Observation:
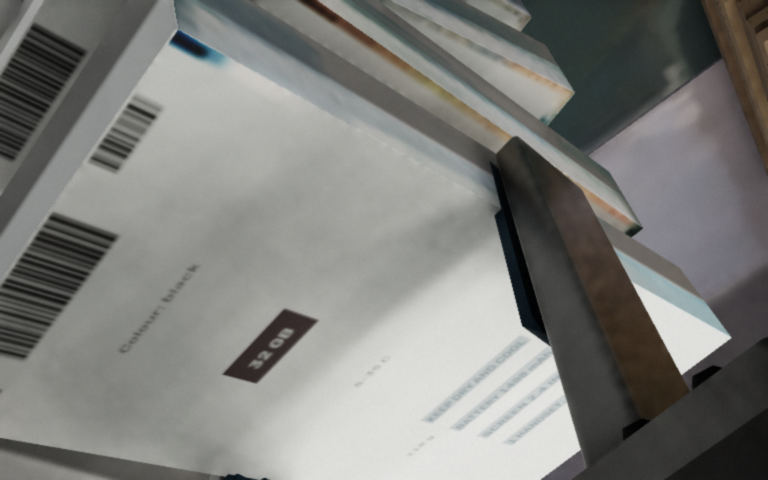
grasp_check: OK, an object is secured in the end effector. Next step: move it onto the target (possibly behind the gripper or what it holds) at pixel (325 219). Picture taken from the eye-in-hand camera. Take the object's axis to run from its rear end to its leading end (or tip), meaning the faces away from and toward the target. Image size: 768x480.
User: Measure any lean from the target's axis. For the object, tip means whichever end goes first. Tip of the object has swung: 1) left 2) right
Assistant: 1

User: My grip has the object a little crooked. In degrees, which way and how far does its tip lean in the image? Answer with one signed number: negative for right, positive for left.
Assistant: 5°

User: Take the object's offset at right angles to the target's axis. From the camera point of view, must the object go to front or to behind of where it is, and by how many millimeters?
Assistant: To front, 4 mm

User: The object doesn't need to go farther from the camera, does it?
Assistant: No, it doesn't.

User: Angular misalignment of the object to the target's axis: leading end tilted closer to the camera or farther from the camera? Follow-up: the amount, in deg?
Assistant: Closer, 1 degree

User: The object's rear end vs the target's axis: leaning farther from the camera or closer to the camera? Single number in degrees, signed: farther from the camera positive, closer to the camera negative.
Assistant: +1
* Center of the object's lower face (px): [362, 288]
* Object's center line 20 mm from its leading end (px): [385, 356]
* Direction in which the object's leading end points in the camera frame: [-0.27, -0.68, 0.68]
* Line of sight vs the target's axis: 43 degrees
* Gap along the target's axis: 20 mm
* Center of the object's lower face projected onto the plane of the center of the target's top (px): [348, 227]
